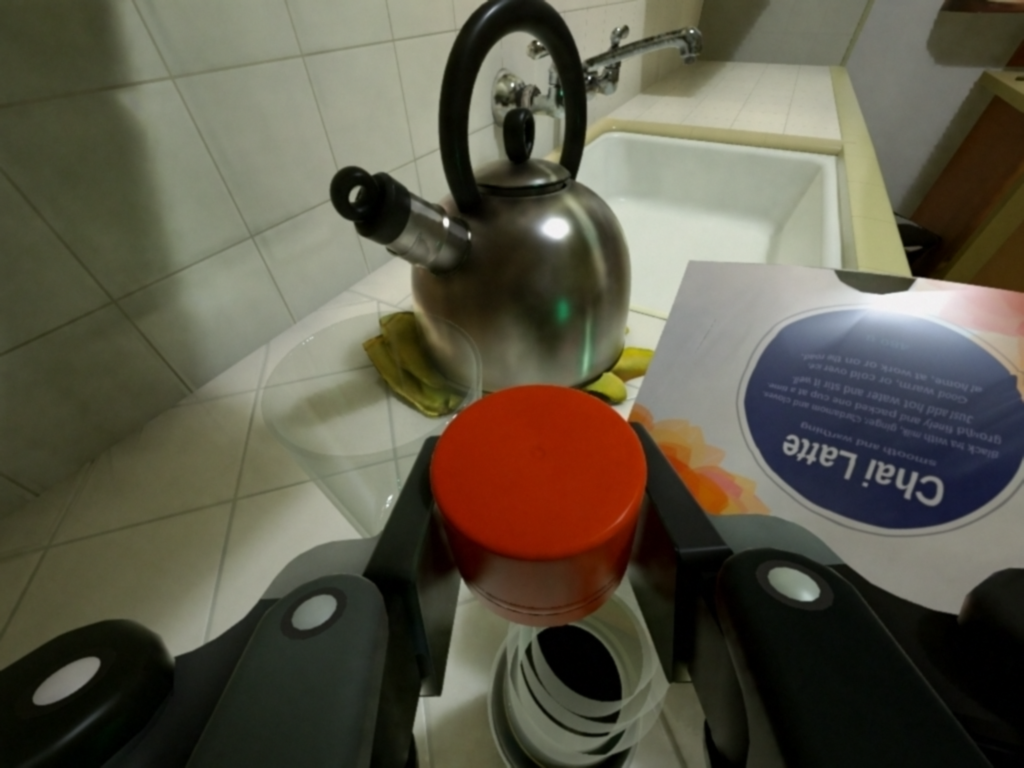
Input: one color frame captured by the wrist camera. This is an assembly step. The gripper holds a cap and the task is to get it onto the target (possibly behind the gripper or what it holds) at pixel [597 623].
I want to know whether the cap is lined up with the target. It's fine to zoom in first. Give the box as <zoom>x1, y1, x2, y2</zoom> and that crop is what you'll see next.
<zoom>260, 278, 750, 768</zoom>
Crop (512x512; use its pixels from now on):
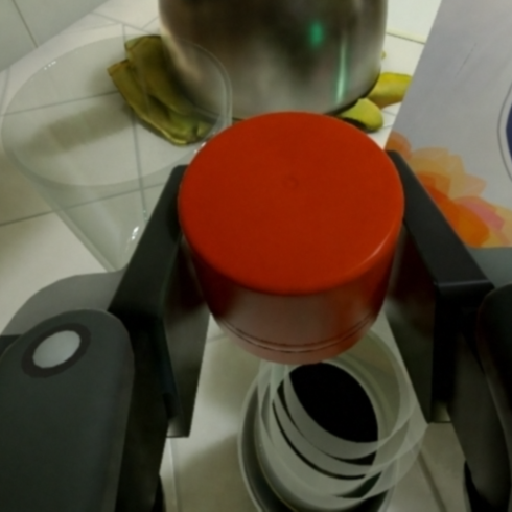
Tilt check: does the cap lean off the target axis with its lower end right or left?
right
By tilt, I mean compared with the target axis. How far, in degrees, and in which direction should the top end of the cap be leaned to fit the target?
4° to the right
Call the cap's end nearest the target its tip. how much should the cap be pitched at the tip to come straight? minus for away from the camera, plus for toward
-3°
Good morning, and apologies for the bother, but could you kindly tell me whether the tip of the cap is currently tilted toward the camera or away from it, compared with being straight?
Toward
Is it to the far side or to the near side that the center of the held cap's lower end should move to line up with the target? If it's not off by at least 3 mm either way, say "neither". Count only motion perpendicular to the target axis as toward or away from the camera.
near side
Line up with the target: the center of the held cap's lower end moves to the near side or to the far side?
near side
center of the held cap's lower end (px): (292, 264)
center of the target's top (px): (352, 360)
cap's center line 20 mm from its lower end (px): (288, 193)
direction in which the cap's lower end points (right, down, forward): [0.08, 0.75, 0.66]
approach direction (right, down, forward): [0.02, 0.71, 0.71]
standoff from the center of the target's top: 6.0 mm
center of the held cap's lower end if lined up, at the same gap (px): (357, 349)
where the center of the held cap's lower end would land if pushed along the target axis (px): (291, 279)
